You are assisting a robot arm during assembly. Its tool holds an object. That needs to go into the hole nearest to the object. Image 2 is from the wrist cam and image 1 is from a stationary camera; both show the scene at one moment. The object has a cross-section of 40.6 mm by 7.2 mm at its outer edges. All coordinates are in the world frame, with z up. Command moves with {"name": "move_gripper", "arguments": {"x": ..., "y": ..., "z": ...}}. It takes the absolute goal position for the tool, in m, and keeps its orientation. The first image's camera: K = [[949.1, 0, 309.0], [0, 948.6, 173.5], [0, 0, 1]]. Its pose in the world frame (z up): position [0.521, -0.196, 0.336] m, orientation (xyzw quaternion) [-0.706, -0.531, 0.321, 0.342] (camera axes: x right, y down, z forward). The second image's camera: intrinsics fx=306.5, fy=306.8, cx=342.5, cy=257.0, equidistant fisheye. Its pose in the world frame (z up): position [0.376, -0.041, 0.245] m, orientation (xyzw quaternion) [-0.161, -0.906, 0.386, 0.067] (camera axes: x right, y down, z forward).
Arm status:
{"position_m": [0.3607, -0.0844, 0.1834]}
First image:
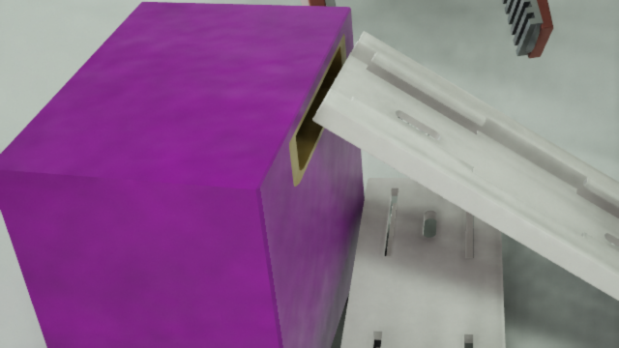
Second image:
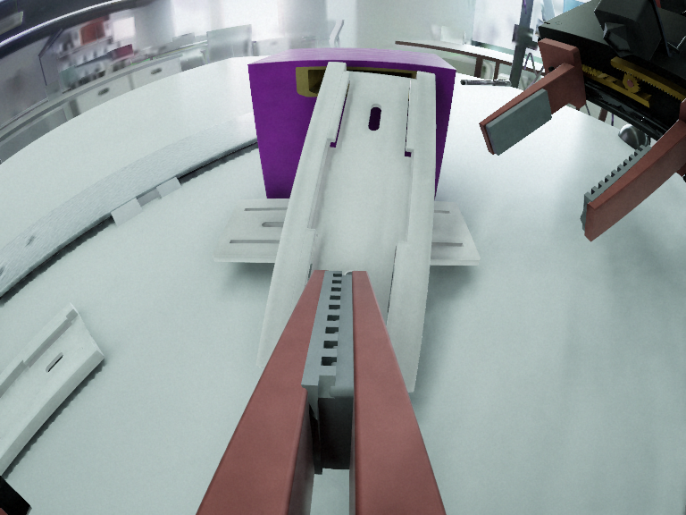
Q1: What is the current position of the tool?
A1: [0.3607, -0.0844, 0.1834]
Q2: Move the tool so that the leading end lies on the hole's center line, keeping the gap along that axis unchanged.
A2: {"name": "move_gripper", "arguments": {"x": 0.3671, "y": -0.0878, "z": 0.1779}}
